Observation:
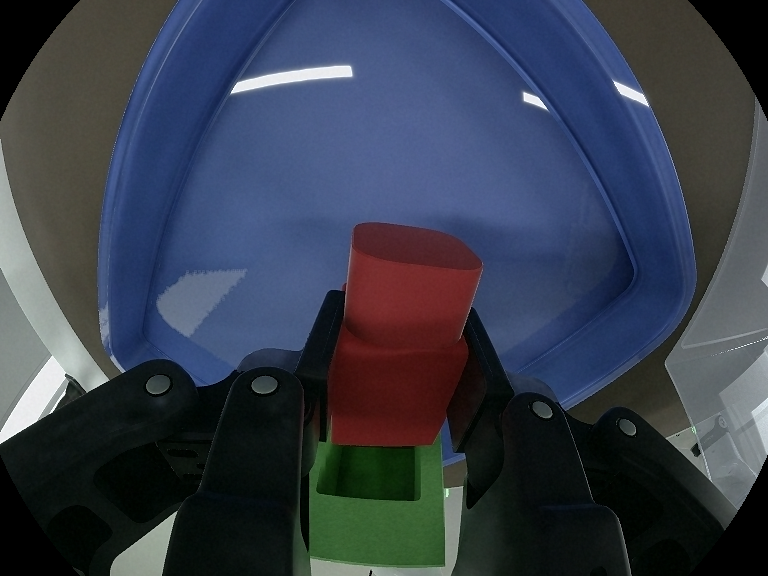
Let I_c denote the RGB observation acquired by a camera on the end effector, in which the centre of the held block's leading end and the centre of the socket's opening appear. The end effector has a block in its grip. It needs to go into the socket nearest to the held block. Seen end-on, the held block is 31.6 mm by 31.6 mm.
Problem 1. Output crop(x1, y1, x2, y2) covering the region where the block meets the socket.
crop(130, 106, 600, 576)
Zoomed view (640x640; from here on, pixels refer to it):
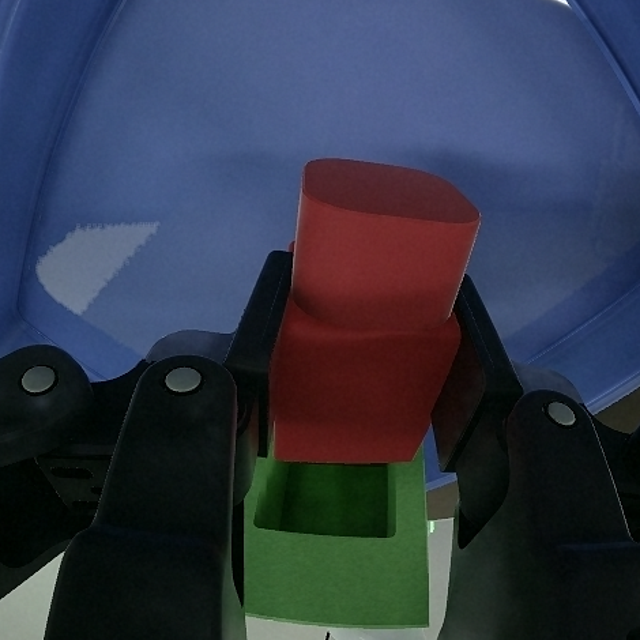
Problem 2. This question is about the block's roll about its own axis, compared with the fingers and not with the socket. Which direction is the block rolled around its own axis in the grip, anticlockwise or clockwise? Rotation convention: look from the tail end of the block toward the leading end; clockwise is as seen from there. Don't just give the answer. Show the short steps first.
Across its leading end, its midline runs from [275, 406] to [402, 411]
Square in the fingers, that would run from [276, 399] to [403, 417]
So it's rolled about 8° anticlockwise
So: anticlockwise
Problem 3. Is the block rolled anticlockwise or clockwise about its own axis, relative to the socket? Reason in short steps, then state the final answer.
Across its leading end, its midline runs from [275, 406] to [402, 411]
Matched to the socket, that would run from [276, 400] to [403, 417]
So it's rolled about 8° anticlockwise
So: anticlockwise
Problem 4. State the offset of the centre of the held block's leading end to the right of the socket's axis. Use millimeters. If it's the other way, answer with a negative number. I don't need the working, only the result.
4.5
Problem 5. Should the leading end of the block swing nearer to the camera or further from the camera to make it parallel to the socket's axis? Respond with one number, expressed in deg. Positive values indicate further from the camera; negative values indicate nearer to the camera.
6
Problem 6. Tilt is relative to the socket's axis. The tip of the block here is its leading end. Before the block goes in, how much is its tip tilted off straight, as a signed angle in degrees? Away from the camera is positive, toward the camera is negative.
-6°
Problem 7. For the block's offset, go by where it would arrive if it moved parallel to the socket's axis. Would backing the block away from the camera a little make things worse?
Yes
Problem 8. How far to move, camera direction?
12.6 mm toward the camera.
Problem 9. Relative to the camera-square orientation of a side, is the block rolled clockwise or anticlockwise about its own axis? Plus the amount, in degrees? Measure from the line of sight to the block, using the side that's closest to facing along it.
anticlockwise, 14°
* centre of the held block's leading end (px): [340, 410]
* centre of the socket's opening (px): [328, 473]
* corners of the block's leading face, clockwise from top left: [279, 361], [392, 368], [414, 462], [272, 460]
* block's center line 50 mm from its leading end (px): [381, 223]
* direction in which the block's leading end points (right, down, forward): [-0.15, 0.88, 0.45]
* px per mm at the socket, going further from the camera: 3.5
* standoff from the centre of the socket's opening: 10.4 mm
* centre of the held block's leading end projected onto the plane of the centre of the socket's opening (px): [341, 430]
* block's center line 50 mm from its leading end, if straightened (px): [330, 238]
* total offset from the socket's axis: 13.4 mm
